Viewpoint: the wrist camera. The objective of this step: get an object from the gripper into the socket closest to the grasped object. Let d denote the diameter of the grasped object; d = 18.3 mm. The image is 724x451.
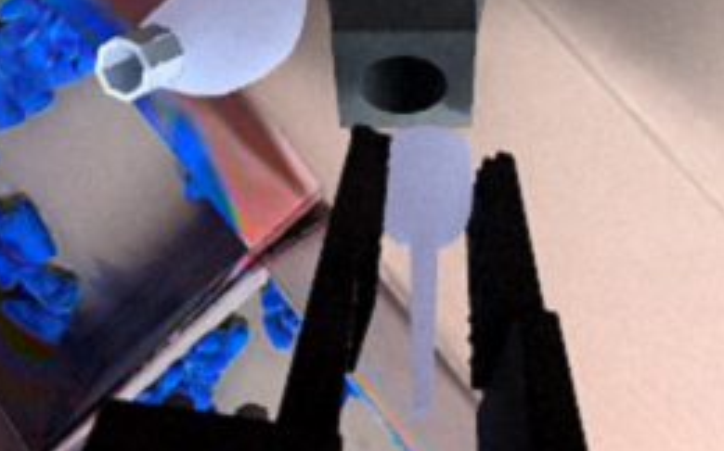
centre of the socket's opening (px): (403, 86)
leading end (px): (425, 155)
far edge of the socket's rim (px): (402, 114)
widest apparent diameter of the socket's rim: 89 px
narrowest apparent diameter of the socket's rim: 58 px
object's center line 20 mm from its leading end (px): (424, 252)
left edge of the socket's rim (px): (358, 85)
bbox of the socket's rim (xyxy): [358, 55, 447, 114]
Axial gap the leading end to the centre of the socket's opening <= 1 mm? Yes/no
no
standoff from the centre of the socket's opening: 18.7 mm
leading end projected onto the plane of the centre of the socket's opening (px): (426, 79)
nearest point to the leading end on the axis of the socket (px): (399, 161)
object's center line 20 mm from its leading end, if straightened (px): (424, 253)
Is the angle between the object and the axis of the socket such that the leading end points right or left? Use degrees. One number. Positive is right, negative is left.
0
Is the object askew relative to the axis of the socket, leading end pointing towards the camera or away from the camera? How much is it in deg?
1° away
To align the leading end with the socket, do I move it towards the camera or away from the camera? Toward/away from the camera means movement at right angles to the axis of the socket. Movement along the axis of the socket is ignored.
away
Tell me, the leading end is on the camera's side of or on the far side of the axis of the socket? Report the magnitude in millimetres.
2.1 mm to the camera's side
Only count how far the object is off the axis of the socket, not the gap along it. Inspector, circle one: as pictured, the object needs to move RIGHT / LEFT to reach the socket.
Left
